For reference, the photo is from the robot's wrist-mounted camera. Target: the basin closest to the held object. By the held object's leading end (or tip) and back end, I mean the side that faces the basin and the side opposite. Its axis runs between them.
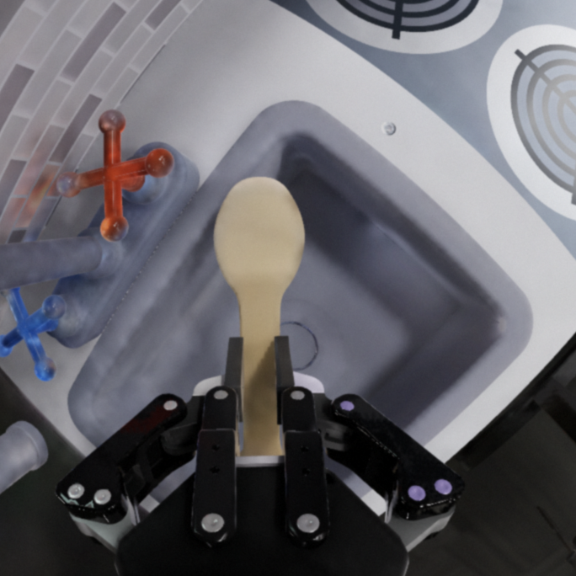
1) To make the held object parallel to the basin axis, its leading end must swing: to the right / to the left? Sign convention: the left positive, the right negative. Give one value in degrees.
-12
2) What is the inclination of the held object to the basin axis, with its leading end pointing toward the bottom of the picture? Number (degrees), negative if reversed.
8
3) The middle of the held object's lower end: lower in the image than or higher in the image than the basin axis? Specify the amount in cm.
Higher, 2.5 cm
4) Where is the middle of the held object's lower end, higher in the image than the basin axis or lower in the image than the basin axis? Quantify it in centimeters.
Higher, 2.5 cm
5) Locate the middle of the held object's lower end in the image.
(265, 340)
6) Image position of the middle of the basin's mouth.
(267, 376)
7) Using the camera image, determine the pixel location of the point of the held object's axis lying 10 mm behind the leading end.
(265, 343)
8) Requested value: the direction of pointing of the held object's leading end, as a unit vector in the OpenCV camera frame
[-0.02, -0.12, 0.99]
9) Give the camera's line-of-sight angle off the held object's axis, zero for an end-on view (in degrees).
7°
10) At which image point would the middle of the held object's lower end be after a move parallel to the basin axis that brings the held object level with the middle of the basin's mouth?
(272, 332)
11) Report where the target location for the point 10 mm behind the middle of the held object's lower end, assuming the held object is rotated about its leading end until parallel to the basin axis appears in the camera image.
(260, 346)
